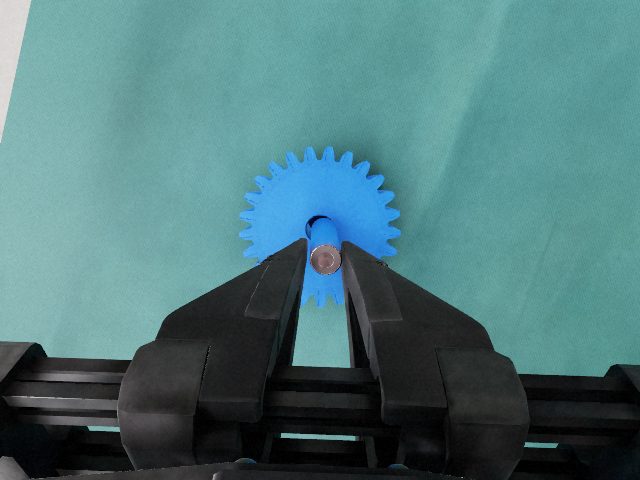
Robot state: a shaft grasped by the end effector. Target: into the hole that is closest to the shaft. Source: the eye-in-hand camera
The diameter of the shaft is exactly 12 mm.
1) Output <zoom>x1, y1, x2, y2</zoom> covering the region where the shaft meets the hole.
<zoom>270, 160, 370, 260</zoom>
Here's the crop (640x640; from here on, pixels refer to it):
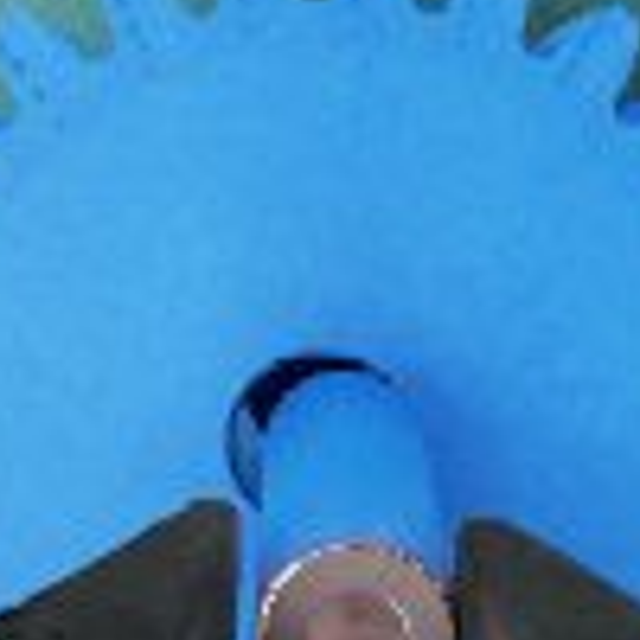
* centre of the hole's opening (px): (320, 443)
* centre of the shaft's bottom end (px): (342, 447)
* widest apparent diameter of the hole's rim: 175 px
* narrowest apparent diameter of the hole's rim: 172 px
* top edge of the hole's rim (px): (320, 355)
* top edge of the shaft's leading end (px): (343, 370)
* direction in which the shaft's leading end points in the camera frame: [-0.01, -0.24, 0.97]
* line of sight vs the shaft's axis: 13°
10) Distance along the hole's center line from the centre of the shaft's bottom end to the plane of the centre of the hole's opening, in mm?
Hard to tell from nearly end-on: probably 0 to 17 mm. A side view would settle it.
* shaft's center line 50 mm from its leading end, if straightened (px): (361, 553)
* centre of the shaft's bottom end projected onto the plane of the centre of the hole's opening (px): (341, 441)
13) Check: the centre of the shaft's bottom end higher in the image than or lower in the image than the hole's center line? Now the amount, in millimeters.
higher, 0.1 mm
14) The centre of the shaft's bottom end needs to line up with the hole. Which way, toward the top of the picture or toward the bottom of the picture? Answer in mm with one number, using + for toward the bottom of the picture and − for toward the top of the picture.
0.1
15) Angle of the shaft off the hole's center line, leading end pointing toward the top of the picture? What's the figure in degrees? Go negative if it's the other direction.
6
